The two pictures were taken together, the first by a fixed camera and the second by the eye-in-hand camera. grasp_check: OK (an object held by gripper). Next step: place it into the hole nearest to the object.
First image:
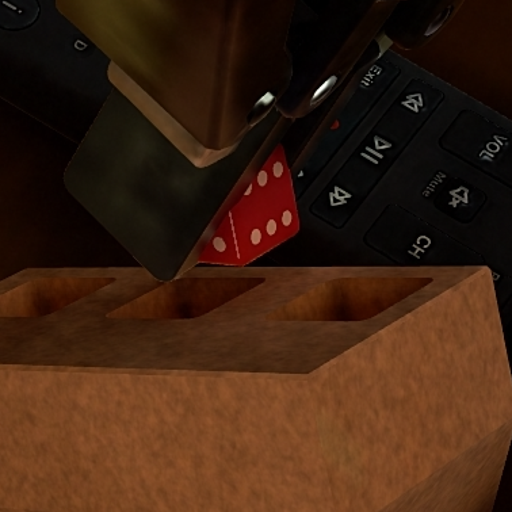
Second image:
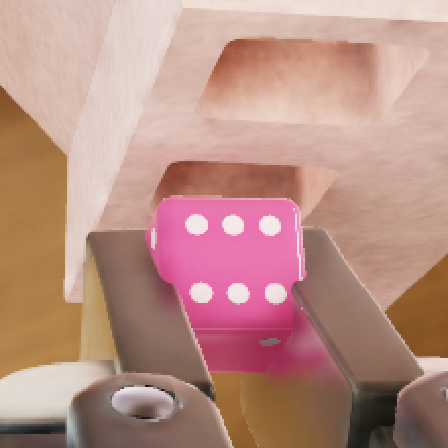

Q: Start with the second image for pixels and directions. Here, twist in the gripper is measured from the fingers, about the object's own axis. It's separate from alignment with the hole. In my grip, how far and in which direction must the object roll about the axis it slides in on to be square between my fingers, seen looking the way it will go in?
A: 2° counterclockwise

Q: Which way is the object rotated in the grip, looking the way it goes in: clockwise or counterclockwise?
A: clockwise

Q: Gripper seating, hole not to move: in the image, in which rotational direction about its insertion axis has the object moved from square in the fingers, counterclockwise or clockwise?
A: Clockwise

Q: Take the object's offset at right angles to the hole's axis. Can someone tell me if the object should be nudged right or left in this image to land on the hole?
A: It should be nudged right.

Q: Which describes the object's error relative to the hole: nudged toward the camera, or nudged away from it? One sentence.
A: It's nudged toward the camera.

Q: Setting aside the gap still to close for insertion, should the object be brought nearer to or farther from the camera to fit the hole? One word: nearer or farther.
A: farther

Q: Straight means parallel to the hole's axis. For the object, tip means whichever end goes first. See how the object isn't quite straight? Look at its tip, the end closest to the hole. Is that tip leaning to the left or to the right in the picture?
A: Left

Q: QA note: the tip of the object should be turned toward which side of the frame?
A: Right

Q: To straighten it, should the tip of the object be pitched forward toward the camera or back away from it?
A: The tip should be pitched forward toward the camera.

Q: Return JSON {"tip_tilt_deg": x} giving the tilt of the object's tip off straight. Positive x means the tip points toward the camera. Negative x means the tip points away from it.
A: {"tip_tilt_deg": -4}

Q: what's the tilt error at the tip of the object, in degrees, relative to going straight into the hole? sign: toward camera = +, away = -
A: -4°
